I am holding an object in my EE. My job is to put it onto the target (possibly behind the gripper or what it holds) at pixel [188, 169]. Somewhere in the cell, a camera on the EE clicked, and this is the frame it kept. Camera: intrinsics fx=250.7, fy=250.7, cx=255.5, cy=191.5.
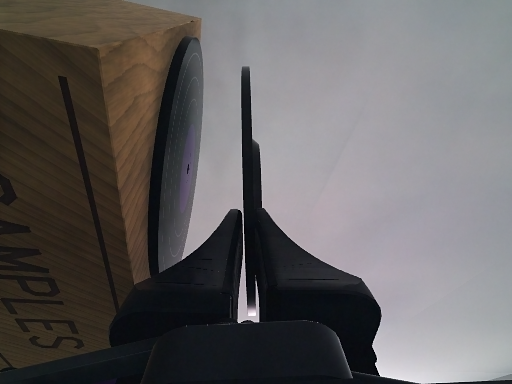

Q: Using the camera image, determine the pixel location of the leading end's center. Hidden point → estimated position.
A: [246, 191]
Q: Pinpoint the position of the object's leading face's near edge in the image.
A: [243, 200]
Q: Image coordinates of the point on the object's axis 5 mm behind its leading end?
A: [253, 191]
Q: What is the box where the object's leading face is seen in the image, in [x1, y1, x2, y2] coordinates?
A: [241, 67, 249, 315]
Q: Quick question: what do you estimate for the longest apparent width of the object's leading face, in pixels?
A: 249 px
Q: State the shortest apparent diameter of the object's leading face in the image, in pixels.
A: 5 px
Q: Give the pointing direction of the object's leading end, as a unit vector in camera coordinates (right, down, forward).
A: [-1.00, 0.03, -0.02]
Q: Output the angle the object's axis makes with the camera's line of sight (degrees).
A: 89 degrees
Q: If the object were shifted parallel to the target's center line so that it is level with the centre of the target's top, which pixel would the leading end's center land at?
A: [185, 183]
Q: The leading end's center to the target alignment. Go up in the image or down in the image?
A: Up
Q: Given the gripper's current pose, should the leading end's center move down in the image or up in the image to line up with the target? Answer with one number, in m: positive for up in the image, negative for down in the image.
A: 0.010
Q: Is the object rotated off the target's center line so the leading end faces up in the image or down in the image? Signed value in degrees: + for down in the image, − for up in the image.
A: 9
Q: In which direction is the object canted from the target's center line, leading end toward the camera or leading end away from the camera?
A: Away
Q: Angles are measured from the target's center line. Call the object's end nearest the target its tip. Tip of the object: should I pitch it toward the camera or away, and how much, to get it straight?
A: Toward, 7°
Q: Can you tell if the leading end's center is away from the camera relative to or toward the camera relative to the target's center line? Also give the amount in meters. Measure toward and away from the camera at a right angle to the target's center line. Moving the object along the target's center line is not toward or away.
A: Unclear from this view: somewhere between 0.018 m toward and 0.004 m away. I'd look again from closer, or from another side.
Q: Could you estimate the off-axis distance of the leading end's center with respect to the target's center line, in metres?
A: 0.010 m
